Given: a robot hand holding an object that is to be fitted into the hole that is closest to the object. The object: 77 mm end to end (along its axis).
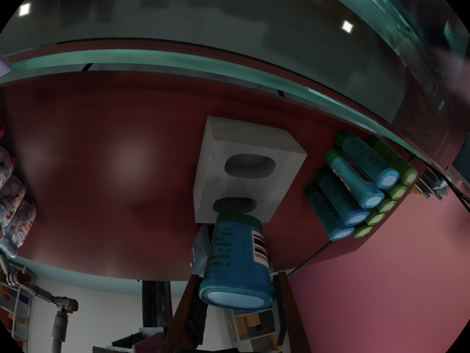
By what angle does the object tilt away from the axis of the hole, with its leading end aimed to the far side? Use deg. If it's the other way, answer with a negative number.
25

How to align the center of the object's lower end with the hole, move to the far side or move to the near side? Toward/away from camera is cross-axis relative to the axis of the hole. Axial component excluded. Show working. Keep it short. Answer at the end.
Leading end at [239, 223], hole at [235, 206]
Gap along the axis ≈ 14.9 mm
Pushed straight in, it lands at [235, 210]
Its miss has a component of 4.1 px to the far side
Scale that way ≈ 0.7 px/mm
Offset = 4.1 / 0.7 = 5.9 mm
So: near side

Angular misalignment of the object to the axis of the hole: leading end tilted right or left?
right
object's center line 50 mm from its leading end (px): [237, 265]
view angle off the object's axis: 33°
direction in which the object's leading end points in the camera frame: [0.03, -0.31, 0.95]
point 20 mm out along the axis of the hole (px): [240, 224]
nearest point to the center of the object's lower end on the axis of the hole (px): [239, 219]
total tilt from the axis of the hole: 26°
